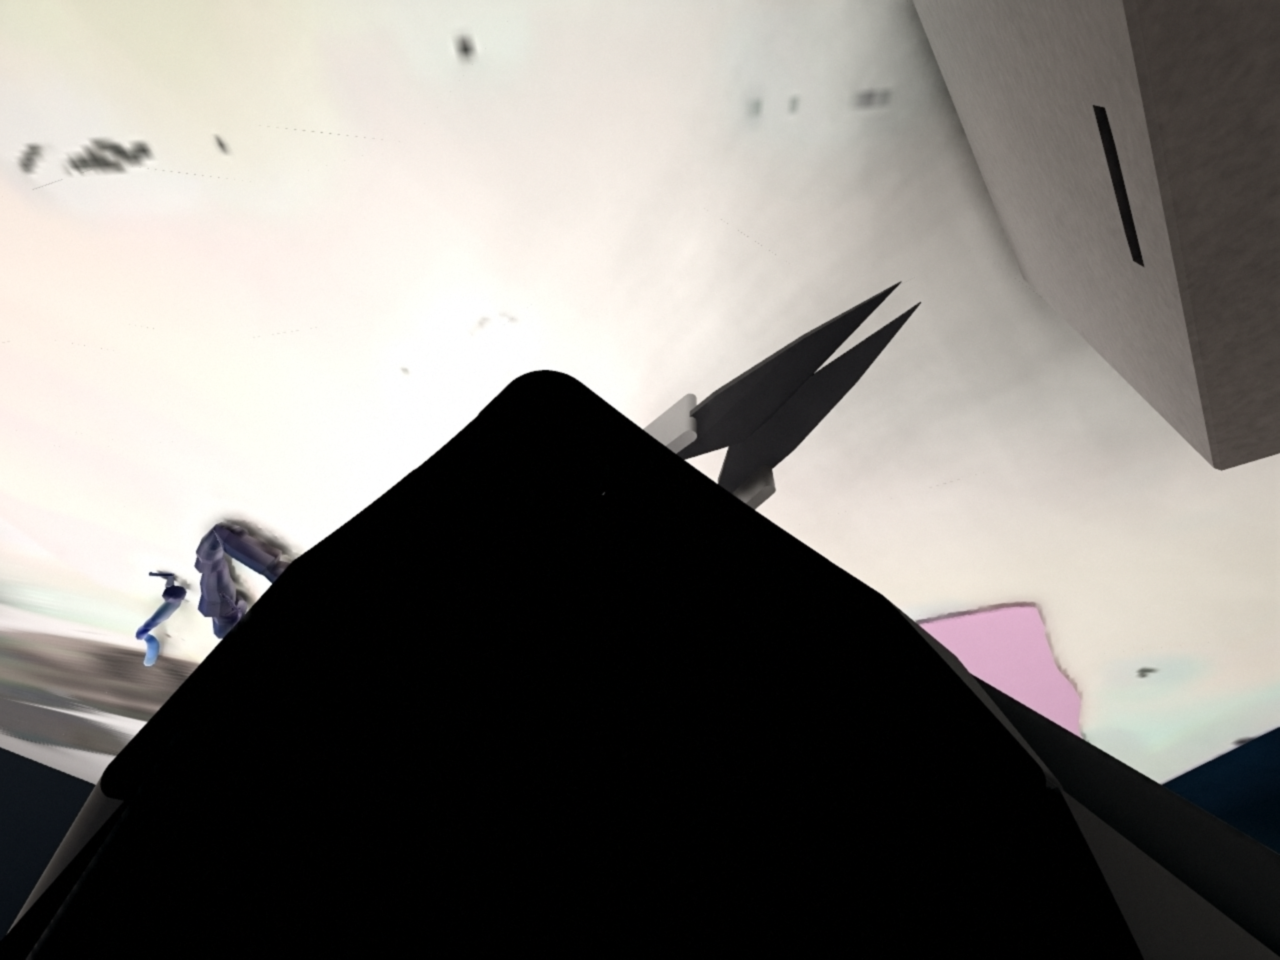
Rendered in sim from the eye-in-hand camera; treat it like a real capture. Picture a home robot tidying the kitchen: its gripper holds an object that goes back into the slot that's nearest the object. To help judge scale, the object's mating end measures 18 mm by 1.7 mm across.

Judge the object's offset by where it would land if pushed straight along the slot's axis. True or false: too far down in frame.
False
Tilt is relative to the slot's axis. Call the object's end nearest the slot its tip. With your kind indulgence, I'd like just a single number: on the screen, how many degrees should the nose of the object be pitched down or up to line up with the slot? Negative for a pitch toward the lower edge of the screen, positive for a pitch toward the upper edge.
-10°
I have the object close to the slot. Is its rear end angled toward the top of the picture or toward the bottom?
Bottom
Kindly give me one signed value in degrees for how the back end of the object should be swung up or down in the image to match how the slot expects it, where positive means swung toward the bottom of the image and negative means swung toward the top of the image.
-10°
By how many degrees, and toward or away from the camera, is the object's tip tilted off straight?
2 degrees, toward the camera.
